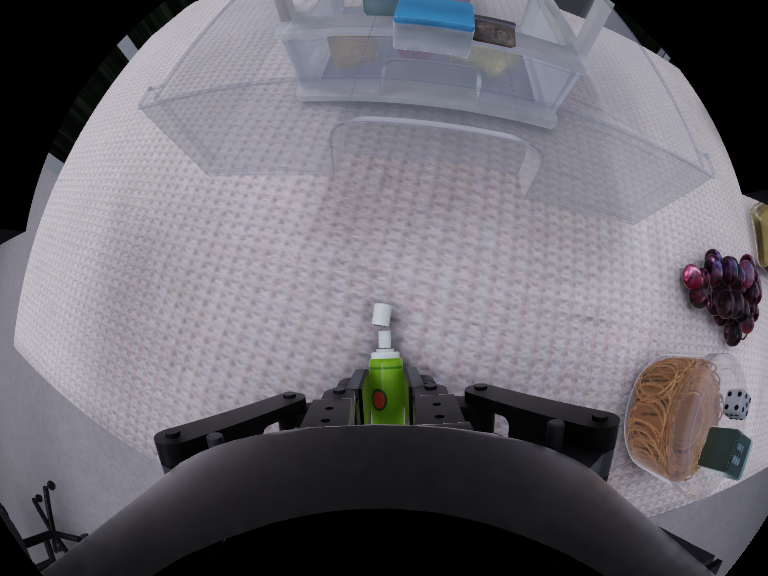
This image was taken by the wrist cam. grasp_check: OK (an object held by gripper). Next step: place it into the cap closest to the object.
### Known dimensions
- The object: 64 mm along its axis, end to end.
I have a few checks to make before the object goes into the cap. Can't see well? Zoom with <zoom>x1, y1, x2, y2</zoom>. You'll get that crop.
<zoom>330, 290, 430, 390</zoom>
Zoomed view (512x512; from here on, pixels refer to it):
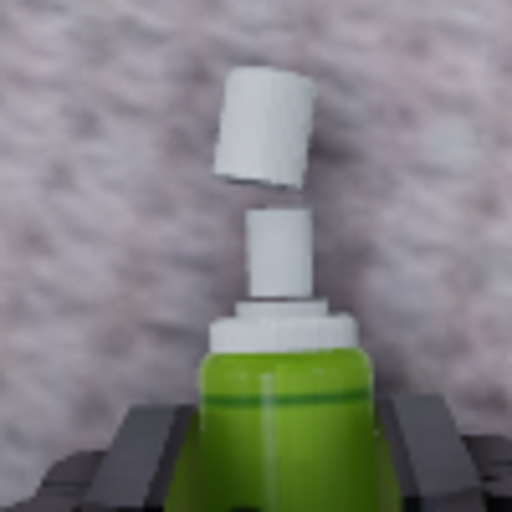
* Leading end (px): (278, 210)
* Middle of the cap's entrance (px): (257, 183)
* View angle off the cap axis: 85 degrees
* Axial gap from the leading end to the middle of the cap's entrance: 2.4 mm
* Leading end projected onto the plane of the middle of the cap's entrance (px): (281, 186)
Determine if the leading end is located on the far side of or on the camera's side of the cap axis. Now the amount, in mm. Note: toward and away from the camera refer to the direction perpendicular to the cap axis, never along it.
Unclear from this view: somewhere between 3.0 mm to the camera's side and 22.0 mm to the far side. A closer look or another angle would help.
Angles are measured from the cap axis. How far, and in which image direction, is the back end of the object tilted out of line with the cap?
11° to the right
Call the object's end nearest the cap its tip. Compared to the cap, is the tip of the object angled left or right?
Left.
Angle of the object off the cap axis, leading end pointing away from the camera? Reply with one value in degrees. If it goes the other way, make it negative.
-1
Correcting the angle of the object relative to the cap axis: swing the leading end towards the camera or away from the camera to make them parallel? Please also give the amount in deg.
Away, 1 degree
